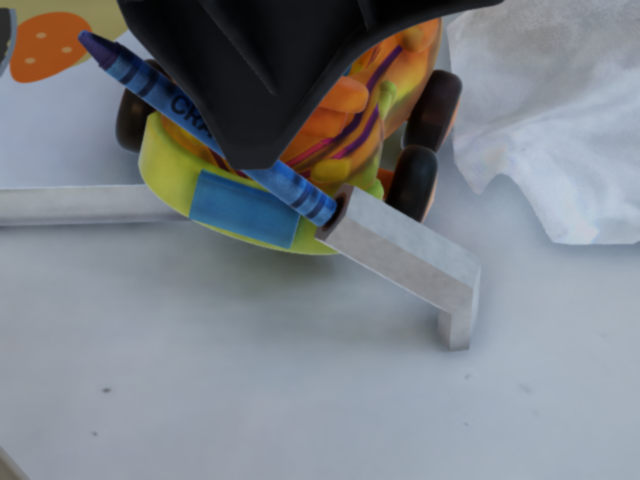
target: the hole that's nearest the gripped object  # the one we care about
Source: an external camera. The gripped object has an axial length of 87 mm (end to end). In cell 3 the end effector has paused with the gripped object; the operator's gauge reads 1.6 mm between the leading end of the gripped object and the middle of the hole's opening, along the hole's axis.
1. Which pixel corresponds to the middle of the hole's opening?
(333, 212)
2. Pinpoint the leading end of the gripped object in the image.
(327, 214)
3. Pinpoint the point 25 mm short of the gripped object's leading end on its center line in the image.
(259, 164)
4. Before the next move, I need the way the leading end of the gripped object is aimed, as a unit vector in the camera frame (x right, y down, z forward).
[0.75, 0.54, 0.38]
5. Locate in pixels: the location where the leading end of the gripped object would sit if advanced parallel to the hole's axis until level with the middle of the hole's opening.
(331, 216)
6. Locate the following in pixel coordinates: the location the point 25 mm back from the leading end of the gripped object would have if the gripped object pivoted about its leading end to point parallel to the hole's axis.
(252, 172)
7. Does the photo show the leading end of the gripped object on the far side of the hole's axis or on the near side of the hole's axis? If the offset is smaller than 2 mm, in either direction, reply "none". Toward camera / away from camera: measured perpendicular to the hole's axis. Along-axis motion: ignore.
none
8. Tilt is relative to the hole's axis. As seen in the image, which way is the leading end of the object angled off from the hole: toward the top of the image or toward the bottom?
bottom
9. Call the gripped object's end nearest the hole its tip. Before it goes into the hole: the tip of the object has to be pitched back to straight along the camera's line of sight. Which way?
Toward the lens
